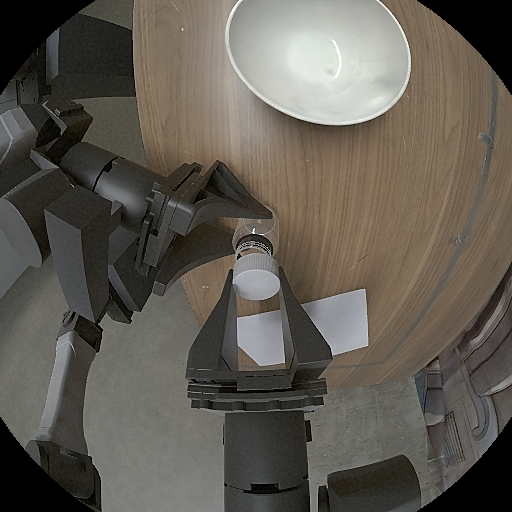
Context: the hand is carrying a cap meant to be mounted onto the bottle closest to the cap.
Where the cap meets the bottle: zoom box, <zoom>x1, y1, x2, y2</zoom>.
<zoom>190, 210, 290, 310</zoom>
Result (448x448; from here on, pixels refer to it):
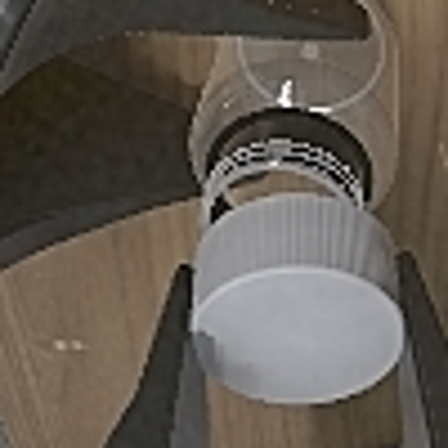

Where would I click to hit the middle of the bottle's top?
(279, 230)

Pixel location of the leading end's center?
(292, 264)

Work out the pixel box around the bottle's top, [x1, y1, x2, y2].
[198, 162, 361, 291]

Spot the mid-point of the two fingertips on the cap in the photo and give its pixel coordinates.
(303, 279)

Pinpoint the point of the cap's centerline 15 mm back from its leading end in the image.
(292, 327)

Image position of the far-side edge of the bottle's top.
(270, 290)

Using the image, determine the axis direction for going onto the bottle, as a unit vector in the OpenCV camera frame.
[0.10, -0.60, 0.79]

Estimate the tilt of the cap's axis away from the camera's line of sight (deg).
46 degrees

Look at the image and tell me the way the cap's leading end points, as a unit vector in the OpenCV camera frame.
[-0.01, -0.68, 0.74]

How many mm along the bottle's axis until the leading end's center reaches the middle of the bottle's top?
17 mm

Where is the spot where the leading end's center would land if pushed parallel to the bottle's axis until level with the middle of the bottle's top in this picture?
(301, 206)

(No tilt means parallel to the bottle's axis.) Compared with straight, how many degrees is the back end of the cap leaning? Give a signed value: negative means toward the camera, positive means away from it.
+5°

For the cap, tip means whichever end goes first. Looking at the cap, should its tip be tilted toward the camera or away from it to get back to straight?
away

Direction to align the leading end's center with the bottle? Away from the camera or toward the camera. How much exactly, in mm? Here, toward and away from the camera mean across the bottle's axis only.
Away, 7 mm

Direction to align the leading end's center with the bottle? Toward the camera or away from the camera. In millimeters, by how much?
Away, 7 mm

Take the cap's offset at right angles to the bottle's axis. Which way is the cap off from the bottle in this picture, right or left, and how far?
Right, 3 mm

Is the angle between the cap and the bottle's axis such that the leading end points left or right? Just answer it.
Left
